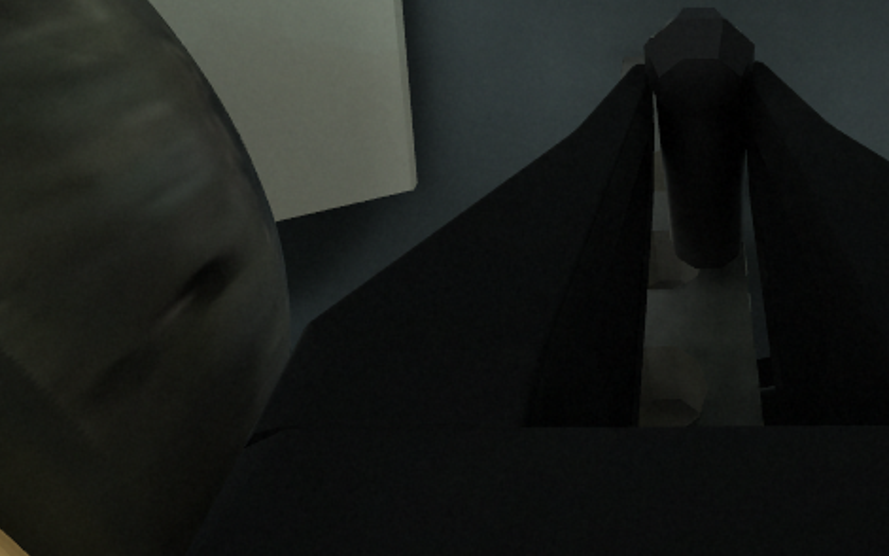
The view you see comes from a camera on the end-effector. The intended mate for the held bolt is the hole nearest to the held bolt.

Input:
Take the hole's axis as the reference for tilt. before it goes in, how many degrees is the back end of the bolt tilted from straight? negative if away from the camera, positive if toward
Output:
+9°
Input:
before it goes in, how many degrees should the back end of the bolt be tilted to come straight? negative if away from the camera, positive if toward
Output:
-9°
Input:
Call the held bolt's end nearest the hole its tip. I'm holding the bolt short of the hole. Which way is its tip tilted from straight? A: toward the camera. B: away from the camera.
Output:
B
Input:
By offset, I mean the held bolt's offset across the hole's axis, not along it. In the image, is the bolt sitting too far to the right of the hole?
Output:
Yes
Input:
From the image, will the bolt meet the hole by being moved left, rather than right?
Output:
Yes
